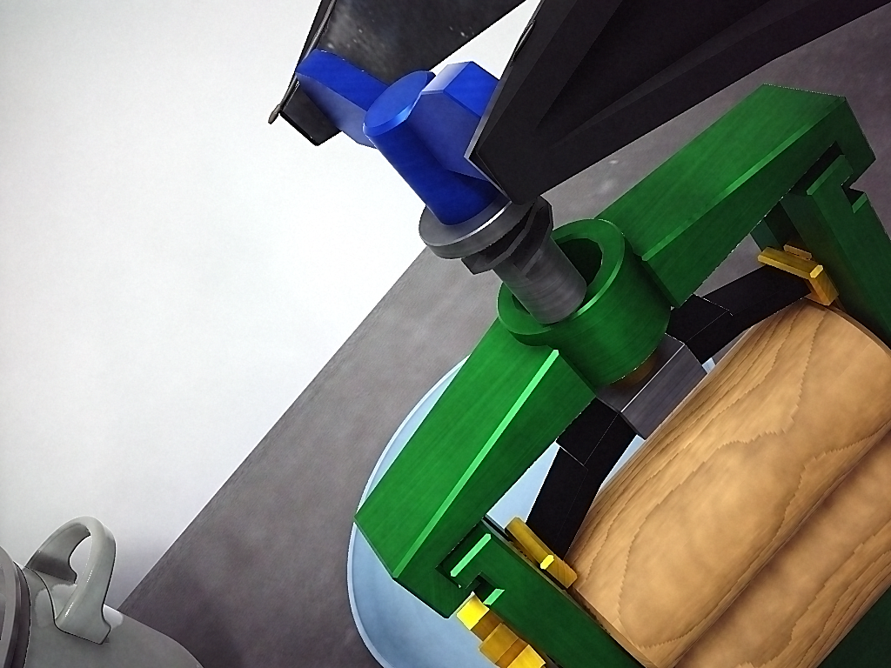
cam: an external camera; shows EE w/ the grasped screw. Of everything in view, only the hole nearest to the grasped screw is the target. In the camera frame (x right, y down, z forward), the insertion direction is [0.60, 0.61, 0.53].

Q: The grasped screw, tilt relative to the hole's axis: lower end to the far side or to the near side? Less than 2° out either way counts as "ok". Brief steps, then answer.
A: If it were straight, the grasped screw would be seen about 55° from end-on
It's seen about 55° from end-on
Its tail end leans 55 - 55 = 0°
So: ok

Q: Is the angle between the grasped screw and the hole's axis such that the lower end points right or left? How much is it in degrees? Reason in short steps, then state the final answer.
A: Lower end at (563, 304)
50 mm back along its center line: (404, 109)
If it were straight, that would be at (400, 113)
The difference has a component of 5.1 px right
At about 6.16 px/mm, that's 5.1 / 6.16 = 0.8 mm
Its tail end leans asin(0.8 / 50) = 1° that way, so its lower end points left
So: Left, 1°

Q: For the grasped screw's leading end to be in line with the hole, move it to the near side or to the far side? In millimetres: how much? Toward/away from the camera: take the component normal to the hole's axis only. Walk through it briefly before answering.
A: Lower end at (563, 304), hole at (557, 273)
Gap along the axis ≈ 0.7 mm
Pushed straight in, it lands at (565, 306)
Its miss has a component of 30.4 px to the near side
Scale that way ≈ 2.89 px/mm
Offset = 30.4 / 2.89 = 10.5 mm
So: Far side, 10.5 mm

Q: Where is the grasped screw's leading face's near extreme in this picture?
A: (575, 318)

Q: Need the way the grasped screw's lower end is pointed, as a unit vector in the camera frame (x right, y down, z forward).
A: [0.59, 0.62, 0.52]

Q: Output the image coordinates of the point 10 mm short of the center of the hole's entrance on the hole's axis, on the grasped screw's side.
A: (529, 240)

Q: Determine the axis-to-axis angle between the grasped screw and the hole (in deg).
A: 1°
